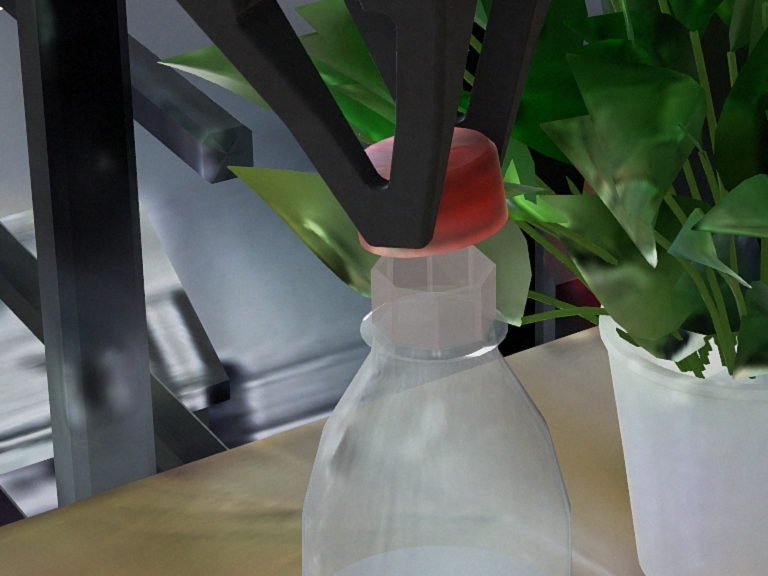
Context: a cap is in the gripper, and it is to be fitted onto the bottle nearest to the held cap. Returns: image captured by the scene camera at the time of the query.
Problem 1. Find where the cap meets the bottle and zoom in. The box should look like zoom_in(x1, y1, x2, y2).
zoom_in(300, 100, 560, 360)
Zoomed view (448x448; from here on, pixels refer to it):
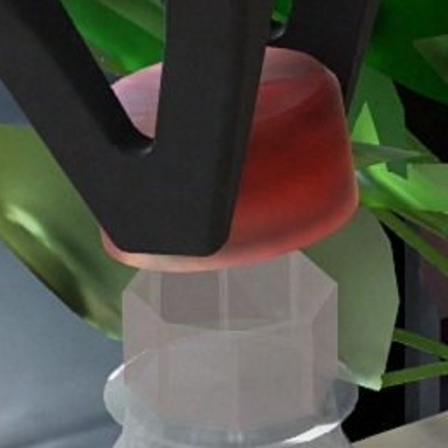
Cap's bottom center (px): (230, 217)
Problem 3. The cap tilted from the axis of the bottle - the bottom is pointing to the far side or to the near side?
Near side
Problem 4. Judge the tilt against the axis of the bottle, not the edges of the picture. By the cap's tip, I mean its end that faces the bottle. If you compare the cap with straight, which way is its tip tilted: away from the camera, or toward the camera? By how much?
Toward the camera, 4 degrees
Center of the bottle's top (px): (230, 287)
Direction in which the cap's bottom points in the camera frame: [0.18, 0.90, 0.39]
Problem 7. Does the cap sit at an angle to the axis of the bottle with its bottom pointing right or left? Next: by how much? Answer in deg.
Right, 9 deg
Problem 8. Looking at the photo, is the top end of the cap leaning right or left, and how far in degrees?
Left, 9°
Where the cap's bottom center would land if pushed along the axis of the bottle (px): (231, 288)
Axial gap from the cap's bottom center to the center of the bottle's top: 10.0 mm
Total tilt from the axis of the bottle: 10 deg
